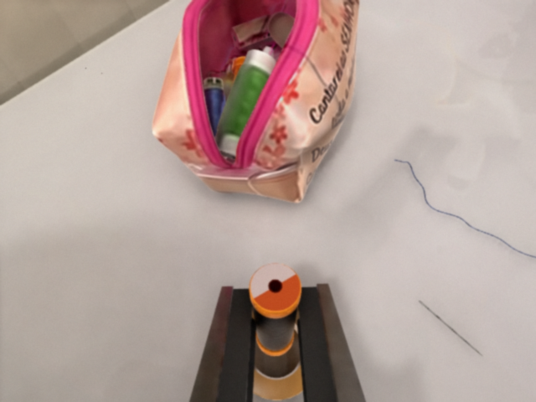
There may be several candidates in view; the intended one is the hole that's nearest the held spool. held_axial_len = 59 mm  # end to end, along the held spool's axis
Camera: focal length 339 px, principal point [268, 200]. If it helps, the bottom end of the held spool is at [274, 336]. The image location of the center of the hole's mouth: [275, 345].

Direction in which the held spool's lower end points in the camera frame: [0.01, 0.60, 0.80]

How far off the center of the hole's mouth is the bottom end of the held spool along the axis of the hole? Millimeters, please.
Hard to tell when looking along the axis: probably 0 to 14 mm. A look from the side would help.
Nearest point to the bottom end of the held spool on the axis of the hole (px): [275, 345]
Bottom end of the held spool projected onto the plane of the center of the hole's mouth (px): [274, 336]

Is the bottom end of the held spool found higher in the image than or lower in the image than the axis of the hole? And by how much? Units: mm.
Higher, 4.0 mm

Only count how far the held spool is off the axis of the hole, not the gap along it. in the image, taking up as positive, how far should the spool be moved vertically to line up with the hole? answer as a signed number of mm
-4.0 mm

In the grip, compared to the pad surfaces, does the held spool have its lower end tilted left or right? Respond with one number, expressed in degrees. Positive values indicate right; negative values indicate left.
-2

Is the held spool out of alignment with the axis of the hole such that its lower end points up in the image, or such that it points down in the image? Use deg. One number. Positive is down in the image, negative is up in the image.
12

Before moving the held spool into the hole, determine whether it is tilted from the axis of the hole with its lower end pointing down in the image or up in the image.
Down
